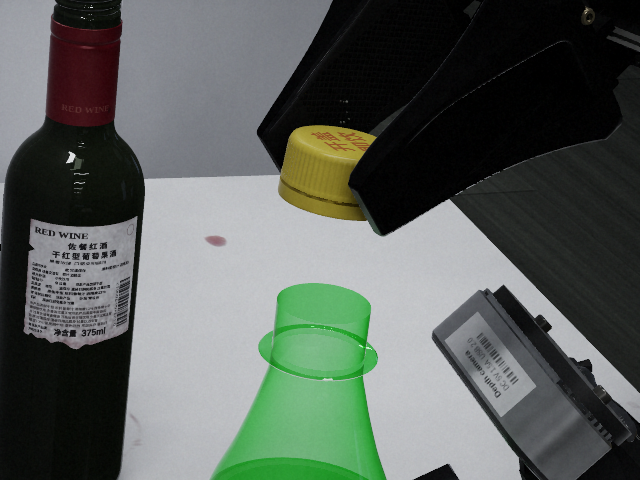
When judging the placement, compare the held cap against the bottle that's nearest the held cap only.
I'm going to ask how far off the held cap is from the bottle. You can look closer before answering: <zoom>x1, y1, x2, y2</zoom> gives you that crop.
<zoom>160, 70, 470, 380</zoom>
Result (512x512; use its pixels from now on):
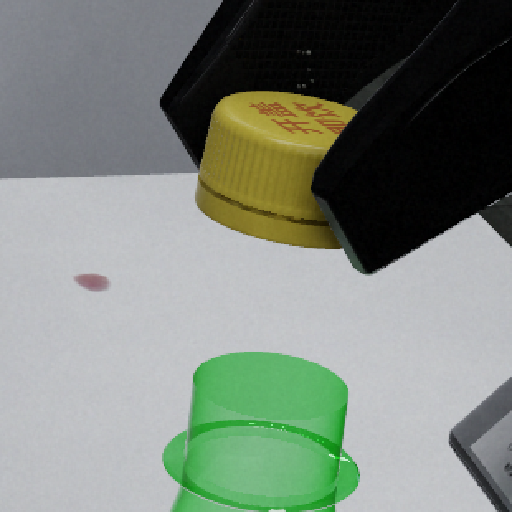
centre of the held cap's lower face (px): (286, 215)
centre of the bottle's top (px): (271, 385)
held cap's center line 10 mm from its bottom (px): (298, 158)
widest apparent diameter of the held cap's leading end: 188 px
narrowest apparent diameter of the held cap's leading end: 56 px
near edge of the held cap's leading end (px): (283, 244)
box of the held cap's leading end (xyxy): [193, 183, 379, 249]
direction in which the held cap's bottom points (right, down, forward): [-0.18, 0.93, 0.32]
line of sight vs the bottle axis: 65.5°
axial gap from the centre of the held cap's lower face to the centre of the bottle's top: 30.2 mm
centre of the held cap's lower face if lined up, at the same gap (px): (291, 217)
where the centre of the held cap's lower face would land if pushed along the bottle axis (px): (266, 383)
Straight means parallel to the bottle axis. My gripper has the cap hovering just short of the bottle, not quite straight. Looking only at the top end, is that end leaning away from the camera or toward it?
Away from the camera.
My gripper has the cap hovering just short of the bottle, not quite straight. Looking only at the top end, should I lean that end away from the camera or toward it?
Toward the camera.
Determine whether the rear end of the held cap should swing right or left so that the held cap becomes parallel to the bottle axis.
left
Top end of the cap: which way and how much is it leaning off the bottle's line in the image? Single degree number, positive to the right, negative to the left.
4.3°
